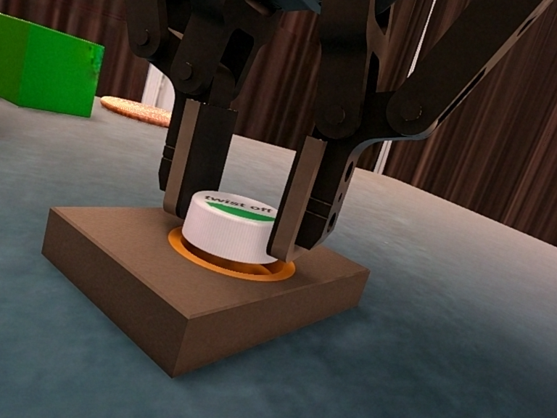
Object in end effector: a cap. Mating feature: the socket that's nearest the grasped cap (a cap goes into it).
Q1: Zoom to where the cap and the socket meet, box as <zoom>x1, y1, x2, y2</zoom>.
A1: <zoom>140, 160, 330, 350</zoom>
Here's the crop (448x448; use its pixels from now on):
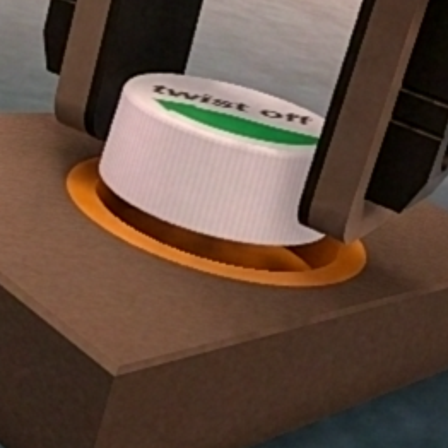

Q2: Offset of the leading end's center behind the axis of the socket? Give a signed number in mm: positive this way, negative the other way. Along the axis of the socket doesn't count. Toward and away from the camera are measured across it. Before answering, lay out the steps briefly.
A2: Leading end at (217, 193), socket at (220, 213)
Gap along the axis ≈ 3.2 mm
Pushed straight in, it lands at (210, 214)
Its miss has a component of 4.0 px toward the viewer
Scale that way ≈ 2.39 px/mm
Offset = 4.0 / 2.39 = 1.7 mm
So: -1.7

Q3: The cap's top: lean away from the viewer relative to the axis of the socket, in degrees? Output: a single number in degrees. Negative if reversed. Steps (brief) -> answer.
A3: If it were straight, the cap would be seen about 72° from end-on
It's seen about 71° from end-on
Its top leans 72 - 71 = 1° toward the viewer, so its leading end points away from the viewer
So: -1

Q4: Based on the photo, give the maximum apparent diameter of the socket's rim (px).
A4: 254 px

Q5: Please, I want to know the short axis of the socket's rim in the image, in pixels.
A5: 85 px

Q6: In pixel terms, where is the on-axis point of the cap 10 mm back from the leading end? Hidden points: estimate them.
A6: (235, 126)

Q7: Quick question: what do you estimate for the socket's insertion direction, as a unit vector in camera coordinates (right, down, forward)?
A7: [-0.29, 0.93, 0.22]
